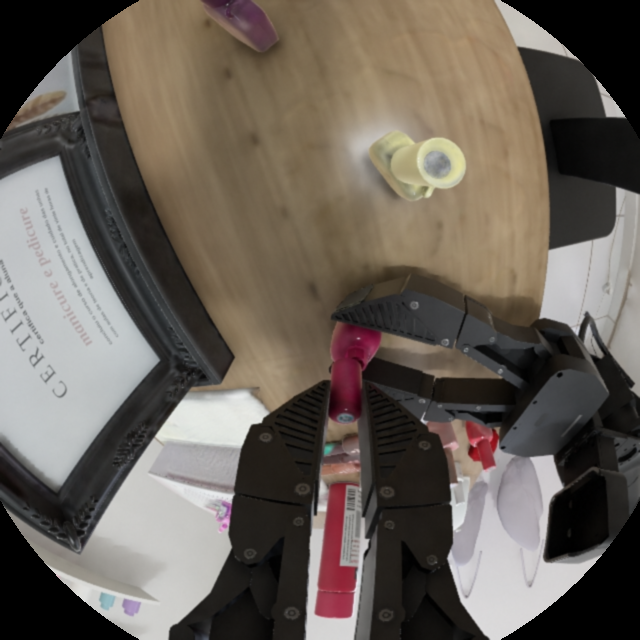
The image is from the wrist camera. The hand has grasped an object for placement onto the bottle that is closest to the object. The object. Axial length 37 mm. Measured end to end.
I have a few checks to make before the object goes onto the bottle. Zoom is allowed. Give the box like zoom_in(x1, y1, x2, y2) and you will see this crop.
zoom_in(290, 350, 390, 450)
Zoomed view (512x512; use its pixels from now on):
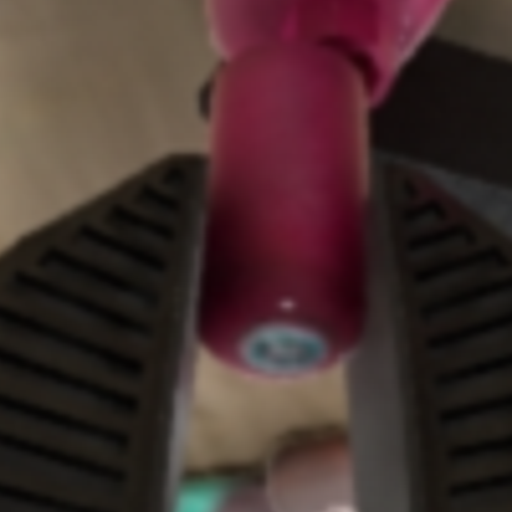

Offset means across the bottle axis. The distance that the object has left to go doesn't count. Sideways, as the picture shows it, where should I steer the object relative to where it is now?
Further right

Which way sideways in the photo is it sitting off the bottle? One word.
left

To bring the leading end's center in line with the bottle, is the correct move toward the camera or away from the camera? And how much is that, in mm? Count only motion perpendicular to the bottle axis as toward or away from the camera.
Toward, 0.8 mm

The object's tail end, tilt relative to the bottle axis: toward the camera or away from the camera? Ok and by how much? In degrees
Away, 1°
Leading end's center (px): (288, 91)
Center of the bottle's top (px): (337, 77)
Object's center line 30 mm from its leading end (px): (281, 298)
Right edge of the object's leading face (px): (365, 92)
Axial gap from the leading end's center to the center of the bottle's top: 1.6 mm
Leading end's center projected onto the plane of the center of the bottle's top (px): (289, 82)
